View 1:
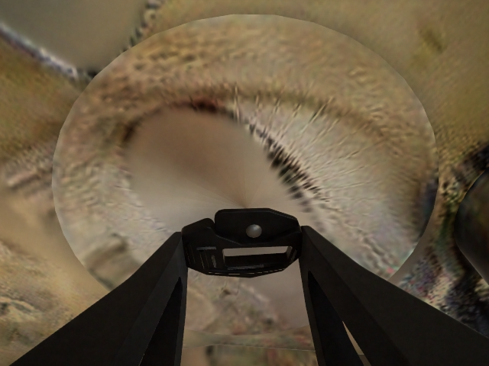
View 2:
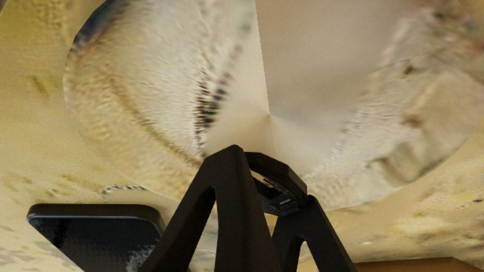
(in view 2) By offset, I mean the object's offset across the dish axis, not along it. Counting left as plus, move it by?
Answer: -3.9 mm
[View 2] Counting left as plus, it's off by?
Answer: 3.9 mm
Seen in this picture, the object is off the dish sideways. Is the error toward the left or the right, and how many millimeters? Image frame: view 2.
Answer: Toward the left, 3.9 mm
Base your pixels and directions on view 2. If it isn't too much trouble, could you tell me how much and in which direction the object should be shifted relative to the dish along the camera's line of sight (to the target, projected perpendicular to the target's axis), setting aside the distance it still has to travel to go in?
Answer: 5.5 mm toward the camera
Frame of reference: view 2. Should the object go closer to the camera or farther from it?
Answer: Closer
